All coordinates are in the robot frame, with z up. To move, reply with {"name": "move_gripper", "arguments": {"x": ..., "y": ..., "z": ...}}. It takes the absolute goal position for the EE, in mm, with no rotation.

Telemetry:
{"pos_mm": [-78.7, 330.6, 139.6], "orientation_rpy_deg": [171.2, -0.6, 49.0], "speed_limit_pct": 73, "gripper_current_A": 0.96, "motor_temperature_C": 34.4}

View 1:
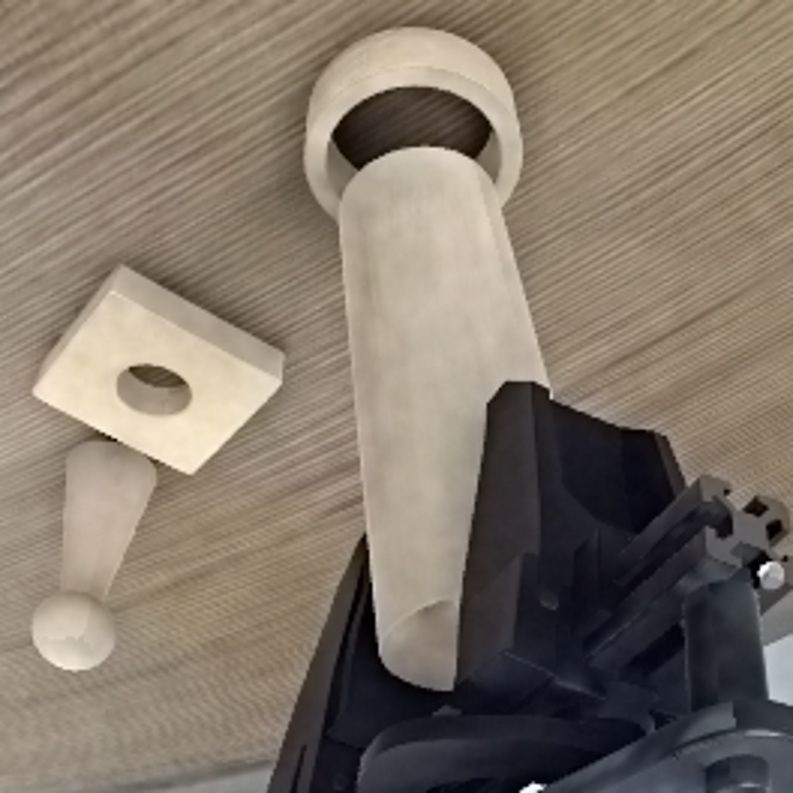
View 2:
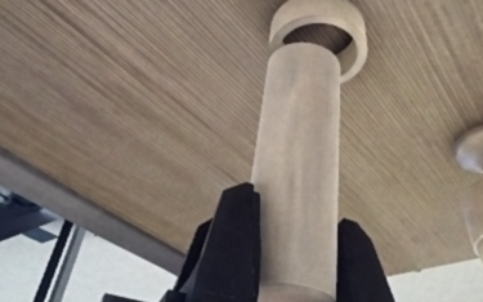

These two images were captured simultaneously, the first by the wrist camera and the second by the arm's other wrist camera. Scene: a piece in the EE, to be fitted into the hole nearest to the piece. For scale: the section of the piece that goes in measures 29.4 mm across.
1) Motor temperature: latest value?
34.4 C
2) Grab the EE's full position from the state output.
[-78.7, 330.6, 139.6]
